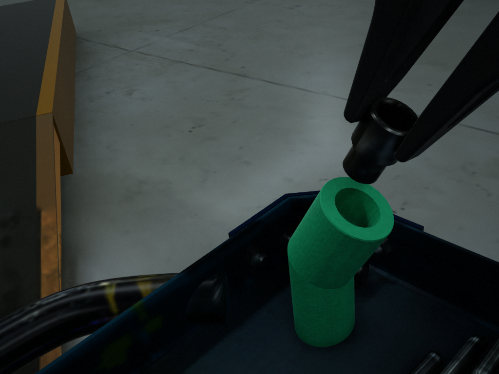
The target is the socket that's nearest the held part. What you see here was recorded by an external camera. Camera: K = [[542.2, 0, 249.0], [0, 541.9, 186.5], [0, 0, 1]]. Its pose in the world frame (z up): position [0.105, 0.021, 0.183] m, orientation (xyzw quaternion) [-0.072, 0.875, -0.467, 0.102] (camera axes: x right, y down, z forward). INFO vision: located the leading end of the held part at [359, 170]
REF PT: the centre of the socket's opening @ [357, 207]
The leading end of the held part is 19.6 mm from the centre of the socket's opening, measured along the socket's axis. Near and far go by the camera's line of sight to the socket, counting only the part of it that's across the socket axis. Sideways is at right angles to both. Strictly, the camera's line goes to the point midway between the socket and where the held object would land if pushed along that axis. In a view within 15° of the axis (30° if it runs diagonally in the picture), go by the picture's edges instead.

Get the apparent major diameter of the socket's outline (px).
51

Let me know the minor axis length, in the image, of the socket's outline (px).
33

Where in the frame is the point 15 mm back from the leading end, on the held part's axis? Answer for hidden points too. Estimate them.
[380, 138]

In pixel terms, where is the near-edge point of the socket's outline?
[348, 221]

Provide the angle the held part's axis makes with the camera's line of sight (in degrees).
51

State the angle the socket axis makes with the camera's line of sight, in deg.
48

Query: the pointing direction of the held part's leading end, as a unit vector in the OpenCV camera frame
[-0.28, 0.63, 0.72]

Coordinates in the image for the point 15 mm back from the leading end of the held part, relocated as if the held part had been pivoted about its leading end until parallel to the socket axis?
[381, 138]

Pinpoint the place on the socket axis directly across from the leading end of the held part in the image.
[383, 171]

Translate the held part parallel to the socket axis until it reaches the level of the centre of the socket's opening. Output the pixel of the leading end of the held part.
[335, 206]

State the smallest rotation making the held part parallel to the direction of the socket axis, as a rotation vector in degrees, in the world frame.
[0, -1, 0]

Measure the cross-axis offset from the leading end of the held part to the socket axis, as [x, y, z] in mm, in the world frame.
[-7.6, -4.4, -3.0]

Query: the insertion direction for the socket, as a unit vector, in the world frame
[0.45, -0.16, -0.88]

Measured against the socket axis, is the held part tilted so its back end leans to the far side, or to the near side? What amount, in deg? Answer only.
1 degree to the near side

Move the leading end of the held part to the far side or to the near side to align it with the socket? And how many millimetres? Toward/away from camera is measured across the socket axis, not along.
6.5 mm to the far side

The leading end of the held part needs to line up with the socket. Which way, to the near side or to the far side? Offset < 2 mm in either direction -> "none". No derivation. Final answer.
far side

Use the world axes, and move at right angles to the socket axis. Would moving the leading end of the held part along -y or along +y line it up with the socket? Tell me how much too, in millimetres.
4.4 mm -y

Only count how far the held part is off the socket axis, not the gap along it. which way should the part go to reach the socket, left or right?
right

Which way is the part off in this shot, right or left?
It's off to the left.

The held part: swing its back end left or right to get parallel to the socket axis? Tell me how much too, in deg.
1 degree right

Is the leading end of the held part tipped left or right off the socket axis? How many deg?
1 degree right
